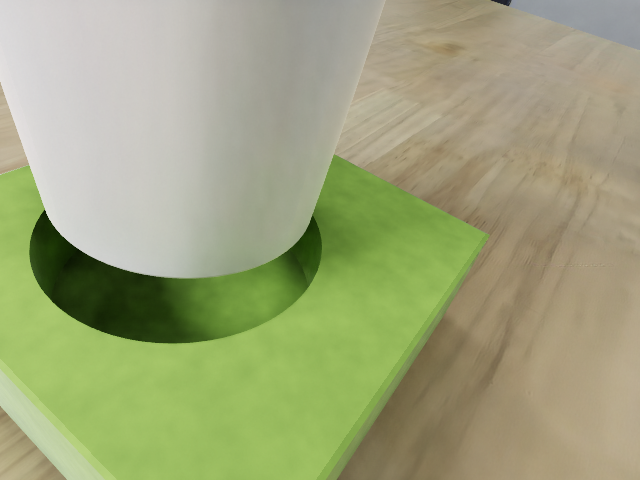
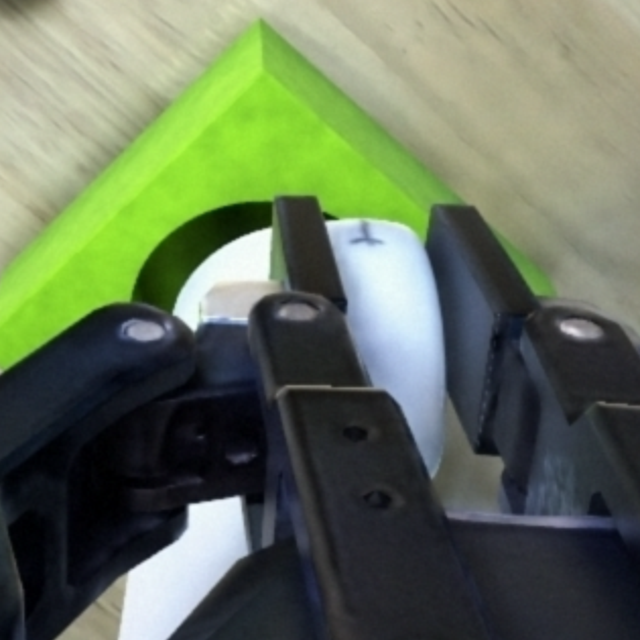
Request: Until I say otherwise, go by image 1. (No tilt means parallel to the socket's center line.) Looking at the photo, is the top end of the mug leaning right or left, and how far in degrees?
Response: Right, 2°
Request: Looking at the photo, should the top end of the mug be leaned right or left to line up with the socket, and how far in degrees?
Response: Left, 2°
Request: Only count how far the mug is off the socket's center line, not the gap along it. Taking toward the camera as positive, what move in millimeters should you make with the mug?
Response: 9.3 mm
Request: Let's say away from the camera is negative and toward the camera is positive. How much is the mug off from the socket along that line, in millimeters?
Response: -9.3 mm
